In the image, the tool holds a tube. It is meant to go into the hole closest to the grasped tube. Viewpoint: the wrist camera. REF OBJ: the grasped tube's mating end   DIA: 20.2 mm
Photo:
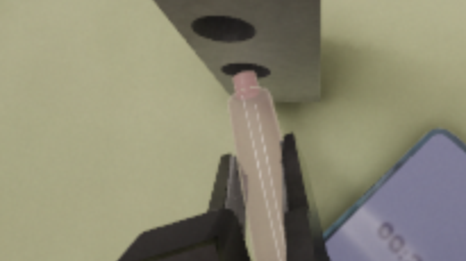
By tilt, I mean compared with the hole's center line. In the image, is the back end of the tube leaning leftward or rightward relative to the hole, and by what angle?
Rightward, 17°

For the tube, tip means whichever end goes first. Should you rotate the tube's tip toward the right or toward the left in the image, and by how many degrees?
Toward the right, 17°

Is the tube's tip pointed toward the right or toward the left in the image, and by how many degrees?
Toward the left, 17°

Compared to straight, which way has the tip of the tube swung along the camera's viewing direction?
Away from the camera
